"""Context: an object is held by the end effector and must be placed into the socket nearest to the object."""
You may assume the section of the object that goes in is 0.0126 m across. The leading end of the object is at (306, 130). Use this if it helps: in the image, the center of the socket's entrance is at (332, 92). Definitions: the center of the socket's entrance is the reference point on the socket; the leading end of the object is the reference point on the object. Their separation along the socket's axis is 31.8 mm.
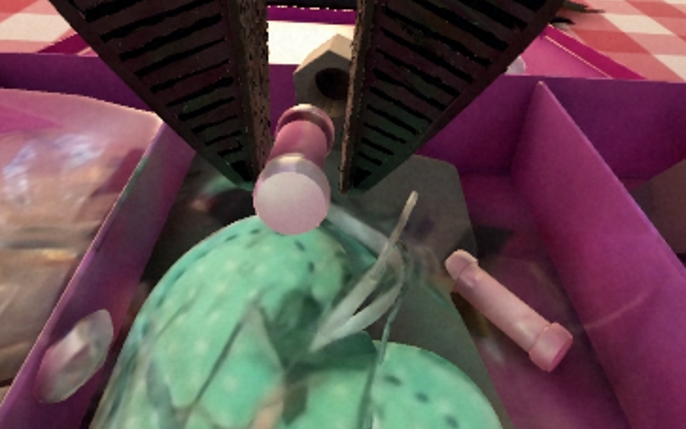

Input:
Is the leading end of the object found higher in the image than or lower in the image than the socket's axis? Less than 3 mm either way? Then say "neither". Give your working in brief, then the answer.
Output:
Leading end at (306, 130), socket at (332, 92)
Gap along the axis ≈ 31.8 mm
Pushed straight in, it lands at (319, 97)
Its miss has a component of 5.2 px toward the bottom of the picture
Scale that way ≈ 3.5 px/mm
Offset = 5.2 / 3.5 = 1.5 mm
=> neither

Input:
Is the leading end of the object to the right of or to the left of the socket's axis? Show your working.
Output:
Leading end at (306, 130), socket at (332, 92)
Gap along the axis ≈ 31.8 mm
Pushed straight in, it lands at (319, 97)
Its miss has a component of 13.0 px left
Scale that way ≈ 3.59 px/mm
Offset = 13.0 / 3.59 = 3.6 mm
=> left
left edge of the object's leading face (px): (277, 130)
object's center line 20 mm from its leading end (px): (293, 163)
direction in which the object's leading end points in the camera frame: [-0.01, -0.30, 0.95]
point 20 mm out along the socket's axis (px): (326, 110)
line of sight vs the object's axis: 19 degrees
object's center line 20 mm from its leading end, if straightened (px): (293, 161)
